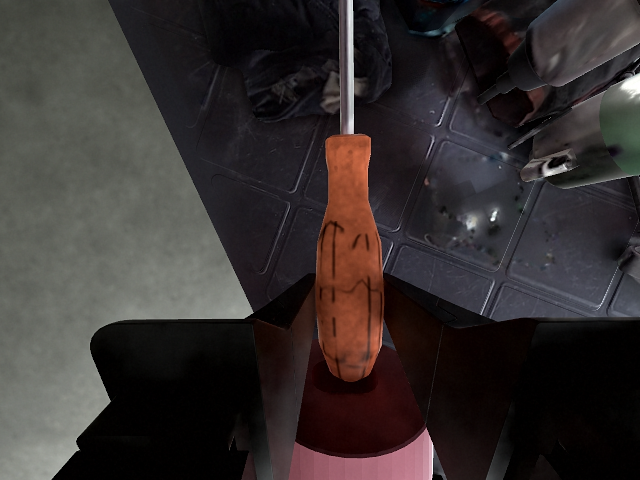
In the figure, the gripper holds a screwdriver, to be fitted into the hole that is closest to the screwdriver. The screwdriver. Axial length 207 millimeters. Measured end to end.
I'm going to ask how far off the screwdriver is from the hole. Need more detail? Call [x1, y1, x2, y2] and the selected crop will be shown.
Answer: [170, 130, 500, 460]
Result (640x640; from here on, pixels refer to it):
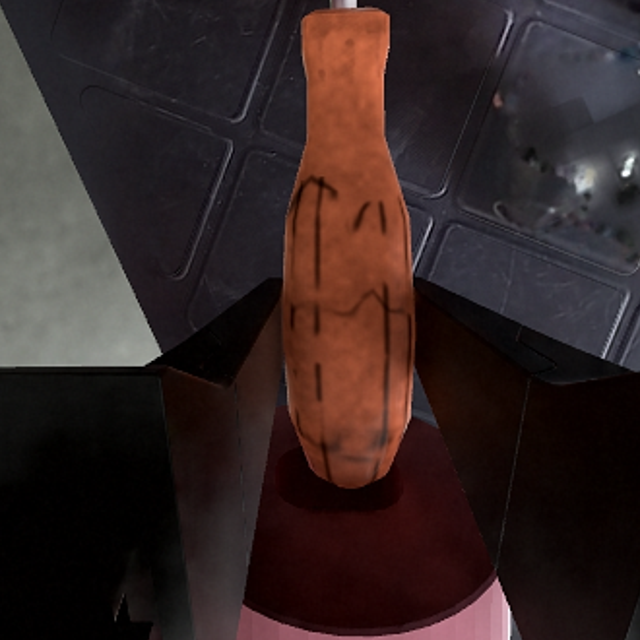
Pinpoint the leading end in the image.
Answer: (348, 473)
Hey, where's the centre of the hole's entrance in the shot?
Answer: (337, 474)
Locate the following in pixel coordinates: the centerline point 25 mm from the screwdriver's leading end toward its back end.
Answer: (347, 378)
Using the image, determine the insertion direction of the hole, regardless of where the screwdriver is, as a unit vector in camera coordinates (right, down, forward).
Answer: [0.01, 1.00, 0.05]
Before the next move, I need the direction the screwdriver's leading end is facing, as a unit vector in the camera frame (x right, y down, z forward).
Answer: [0.02, 0.99, 0.11]
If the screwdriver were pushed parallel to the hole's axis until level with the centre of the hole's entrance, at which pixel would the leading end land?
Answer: (348, 476)
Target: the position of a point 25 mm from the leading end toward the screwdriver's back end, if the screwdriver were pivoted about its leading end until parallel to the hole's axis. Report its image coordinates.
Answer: (348, 375)
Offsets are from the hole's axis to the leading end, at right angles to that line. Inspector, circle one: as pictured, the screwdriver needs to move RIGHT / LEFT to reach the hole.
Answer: Left
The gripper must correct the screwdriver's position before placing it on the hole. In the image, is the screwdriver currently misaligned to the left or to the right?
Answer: To the right
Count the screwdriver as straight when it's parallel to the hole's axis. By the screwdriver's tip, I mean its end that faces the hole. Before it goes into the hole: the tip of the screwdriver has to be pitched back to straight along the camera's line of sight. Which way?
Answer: Toward the lens
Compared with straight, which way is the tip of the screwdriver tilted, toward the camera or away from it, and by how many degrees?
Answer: Away from the camera, 4°
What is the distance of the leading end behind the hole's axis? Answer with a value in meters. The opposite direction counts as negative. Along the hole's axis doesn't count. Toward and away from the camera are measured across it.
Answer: -0.001
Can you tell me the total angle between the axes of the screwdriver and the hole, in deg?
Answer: 4
